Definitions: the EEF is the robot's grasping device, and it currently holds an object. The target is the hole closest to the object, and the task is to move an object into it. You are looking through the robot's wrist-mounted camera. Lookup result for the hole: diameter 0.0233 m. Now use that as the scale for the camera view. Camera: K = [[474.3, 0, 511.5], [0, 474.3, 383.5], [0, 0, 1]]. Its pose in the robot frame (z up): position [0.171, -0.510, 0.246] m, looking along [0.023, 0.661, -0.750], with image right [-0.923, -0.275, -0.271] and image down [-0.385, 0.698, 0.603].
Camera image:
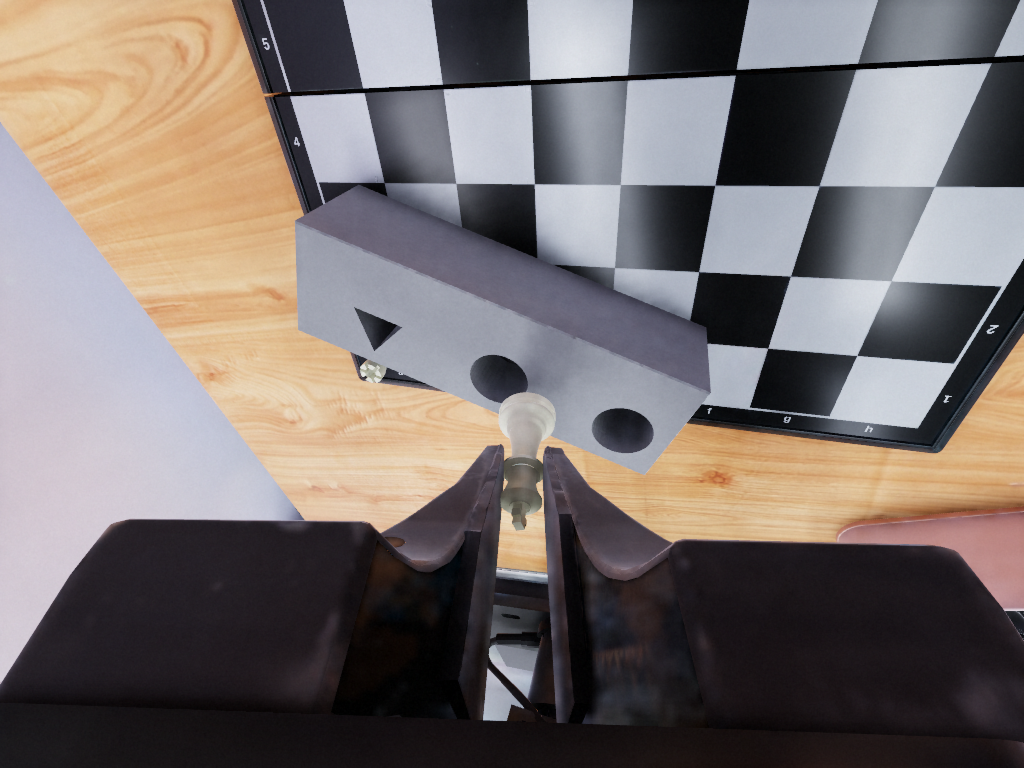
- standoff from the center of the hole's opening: 17 mm
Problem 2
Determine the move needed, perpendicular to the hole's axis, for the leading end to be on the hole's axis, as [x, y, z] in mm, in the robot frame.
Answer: [14.7, 6.3, 0.0]
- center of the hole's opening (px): [498, 379]
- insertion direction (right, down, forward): [0.27, -0.60, 0.75]
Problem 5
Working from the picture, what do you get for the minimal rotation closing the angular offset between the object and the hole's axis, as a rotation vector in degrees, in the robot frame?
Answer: [-3, 11, 0]
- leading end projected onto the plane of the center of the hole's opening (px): [538, 383]
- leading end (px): [527, 413]
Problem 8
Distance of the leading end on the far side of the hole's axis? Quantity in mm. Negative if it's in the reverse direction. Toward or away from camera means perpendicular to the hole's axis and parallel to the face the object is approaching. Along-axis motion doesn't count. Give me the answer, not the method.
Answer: -7
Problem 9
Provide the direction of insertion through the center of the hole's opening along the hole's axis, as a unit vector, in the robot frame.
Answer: [0.00, 0.00, -1.00]
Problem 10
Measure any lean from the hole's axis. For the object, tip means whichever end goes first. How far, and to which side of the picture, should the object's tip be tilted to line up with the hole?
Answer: 11° to the right
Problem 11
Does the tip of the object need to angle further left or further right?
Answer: Further right
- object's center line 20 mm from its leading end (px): [524, 456]
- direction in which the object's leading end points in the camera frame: [0.08, -0.63, 0.77]
